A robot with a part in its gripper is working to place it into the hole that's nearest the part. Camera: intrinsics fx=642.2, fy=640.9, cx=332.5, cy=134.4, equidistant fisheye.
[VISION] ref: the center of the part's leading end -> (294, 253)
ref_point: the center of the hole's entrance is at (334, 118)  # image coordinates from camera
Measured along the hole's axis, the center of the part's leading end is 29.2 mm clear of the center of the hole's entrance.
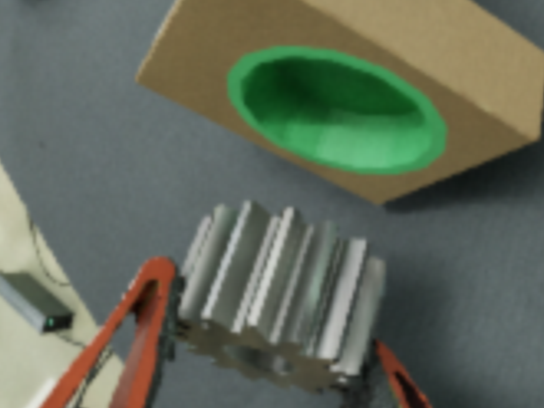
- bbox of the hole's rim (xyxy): [241, 57, 430, 167]
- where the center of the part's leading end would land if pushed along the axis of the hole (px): (330, 140)
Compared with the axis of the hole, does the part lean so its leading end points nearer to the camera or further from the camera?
further
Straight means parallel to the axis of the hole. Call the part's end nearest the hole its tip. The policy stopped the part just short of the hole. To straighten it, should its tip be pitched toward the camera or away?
Its tip should be pitched toward the camera.
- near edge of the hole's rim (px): (351, 65)
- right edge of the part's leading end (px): (386, 282)
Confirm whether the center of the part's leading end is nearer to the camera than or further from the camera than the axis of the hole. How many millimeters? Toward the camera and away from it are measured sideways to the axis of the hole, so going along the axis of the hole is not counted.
further, 11.0 mm
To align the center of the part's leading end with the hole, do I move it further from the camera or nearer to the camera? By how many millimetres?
nearer, 11.0 mm
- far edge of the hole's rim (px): (321, 158)
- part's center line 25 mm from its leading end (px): (260, 359)
